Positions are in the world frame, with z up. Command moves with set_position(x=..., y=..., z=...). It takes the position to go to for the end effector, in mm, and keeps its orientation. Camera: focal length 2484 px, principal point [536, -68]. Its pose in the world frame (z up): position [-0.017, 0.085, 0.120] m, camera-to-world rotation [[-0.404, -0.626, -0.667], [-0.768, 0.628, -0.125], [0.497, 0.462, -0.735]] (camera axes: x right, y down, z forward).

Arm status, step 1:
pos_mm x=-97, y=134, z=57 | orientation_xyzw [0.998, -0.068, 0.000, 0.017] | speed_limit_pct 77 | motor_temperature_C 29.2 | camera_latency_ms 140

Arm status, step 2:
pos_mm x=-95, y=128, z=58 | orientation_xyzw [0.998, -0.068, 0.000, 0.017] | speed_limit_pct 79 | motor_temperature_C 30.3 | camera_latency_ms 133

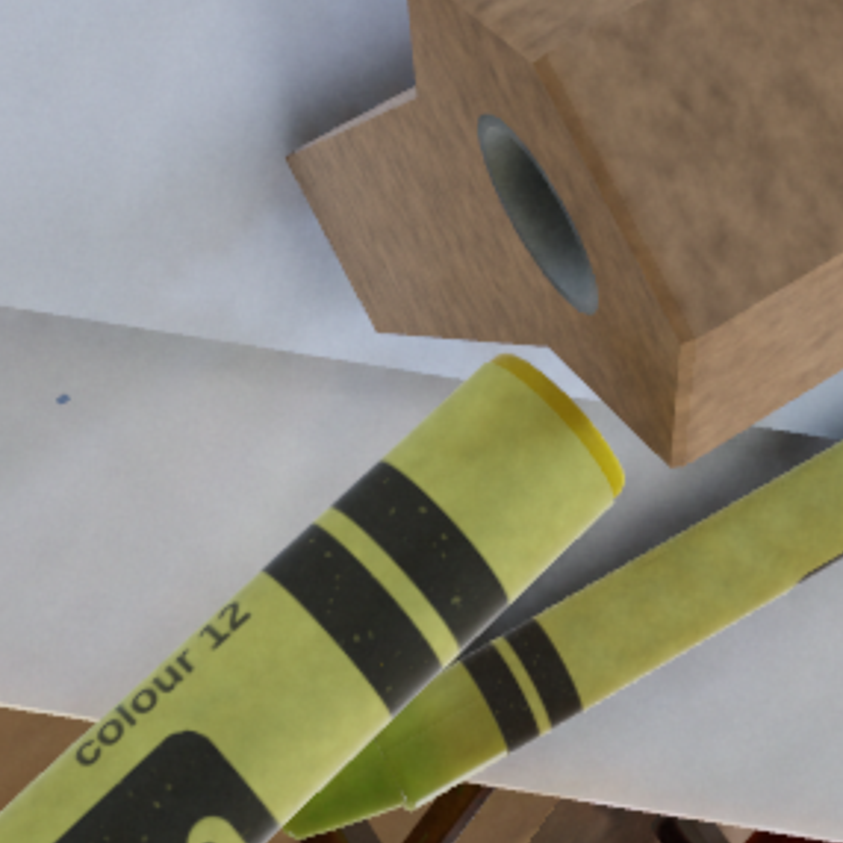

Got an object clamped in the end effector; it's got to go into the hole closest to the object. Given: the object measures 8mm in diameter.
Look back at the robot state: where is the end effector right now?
x=-95, y=128, z=58
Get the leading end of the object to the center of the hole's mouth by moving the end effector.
set_position(x=-91, y=123, z=51)
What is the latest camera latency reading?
133 ms
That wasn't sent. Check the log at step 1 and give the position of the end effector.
x=-97, y=134, z=57
